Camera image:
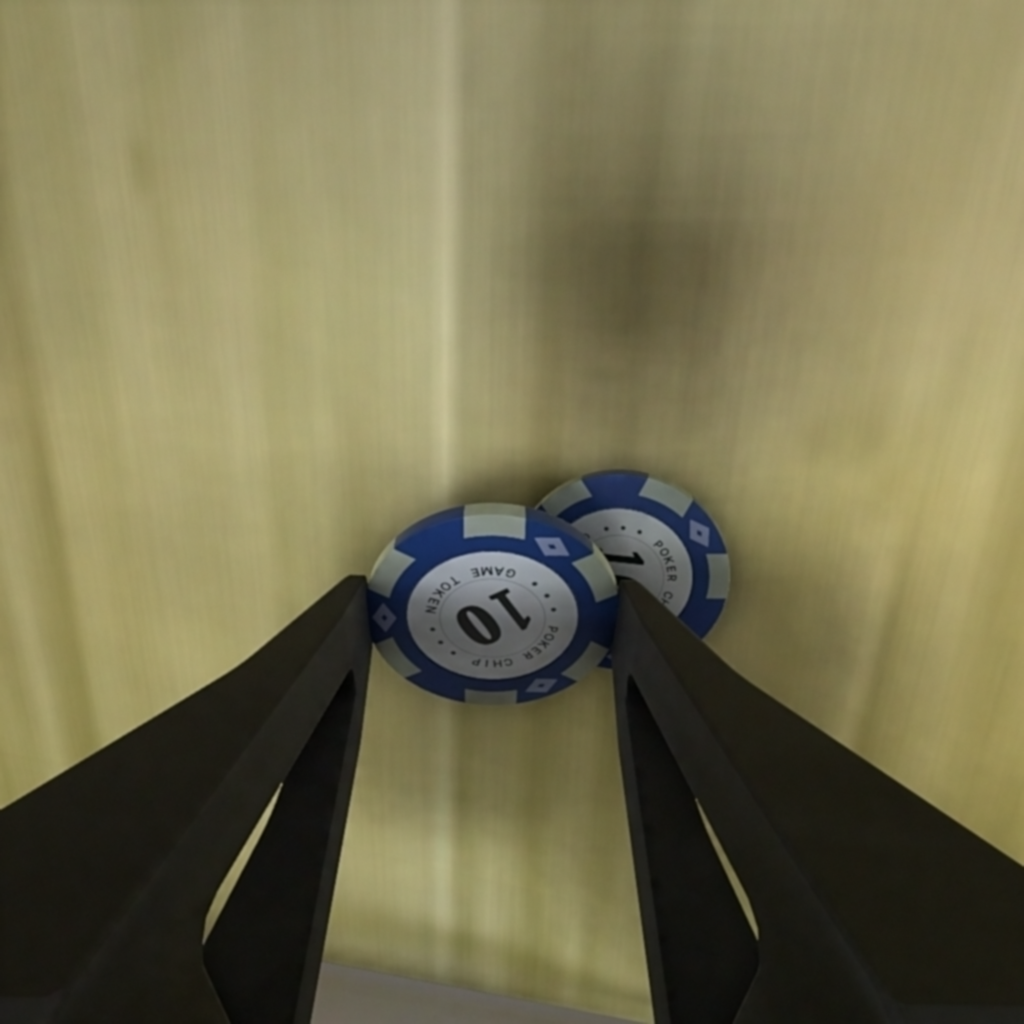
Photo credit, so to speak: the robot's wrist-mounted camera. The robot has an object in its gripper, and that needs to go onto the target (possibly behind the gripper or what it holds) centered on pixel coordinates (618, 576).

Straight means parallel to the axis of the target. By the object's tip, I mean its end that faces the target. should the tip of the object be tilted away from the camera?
yes
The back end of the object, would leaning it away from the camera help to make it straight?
No
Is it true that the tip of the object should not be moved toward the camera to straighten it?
Yes
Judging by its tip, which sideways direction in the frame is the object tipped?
Left
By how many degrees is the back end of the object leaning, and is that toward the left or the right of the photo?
13°, toward the right.
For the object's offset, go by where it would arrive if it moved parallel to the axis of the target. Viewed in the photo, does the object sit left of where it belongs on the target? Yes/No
Yes
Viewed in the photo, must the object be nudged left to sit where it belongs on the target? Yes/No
No
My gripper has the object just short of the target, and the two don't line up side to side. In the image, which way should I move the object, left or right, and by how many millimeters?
Right, 19.5 mm
